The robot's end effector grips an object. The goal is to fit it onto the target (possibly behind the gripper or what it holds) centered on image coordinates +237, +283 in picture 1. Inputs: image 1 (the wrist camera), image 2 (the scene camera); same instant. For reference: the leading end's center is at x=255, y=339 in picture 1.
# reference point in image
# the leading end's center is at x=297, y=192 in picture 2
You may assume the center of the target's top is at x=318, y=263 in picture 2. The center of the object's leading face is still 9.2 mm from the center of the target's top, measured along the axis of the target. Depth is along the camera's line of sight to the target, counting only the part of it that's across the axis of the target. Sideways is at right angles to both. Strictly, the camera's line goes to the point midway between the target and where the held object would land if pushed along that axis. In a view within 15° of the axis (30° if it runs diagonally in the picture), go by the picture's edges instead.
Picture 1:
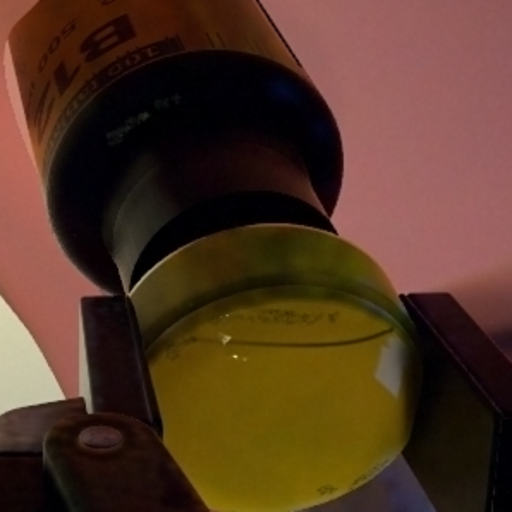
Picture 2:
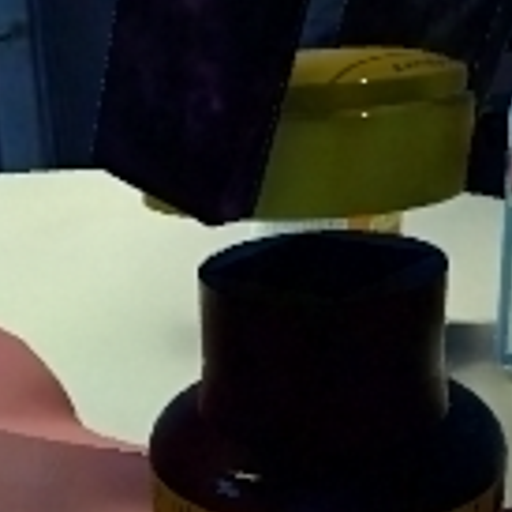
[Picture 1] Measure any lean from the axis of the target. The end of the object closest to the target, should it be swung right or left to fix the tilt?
It should be swung left.
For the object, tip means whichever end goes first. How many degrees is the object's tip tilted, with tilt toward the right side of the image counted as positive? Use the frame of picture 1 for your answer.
5°
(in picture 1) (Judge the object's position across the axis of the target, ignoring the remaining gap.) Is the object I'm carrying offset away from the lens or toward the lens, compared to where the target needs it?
It's offset away from the lens.
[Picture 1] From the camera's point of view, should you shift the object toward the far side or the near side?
The near side
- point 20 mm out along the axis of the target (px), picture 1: x=276, y=376
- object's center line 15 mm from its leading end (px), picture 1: x=277, y=418
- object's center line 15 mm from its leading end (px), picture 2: x=299, y=69
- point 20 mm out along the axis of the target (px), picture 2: x=318, y=106
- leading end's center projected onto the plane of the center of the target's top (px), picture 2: x=298, y=261
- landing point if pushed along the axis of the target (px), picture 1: x=238, y=299
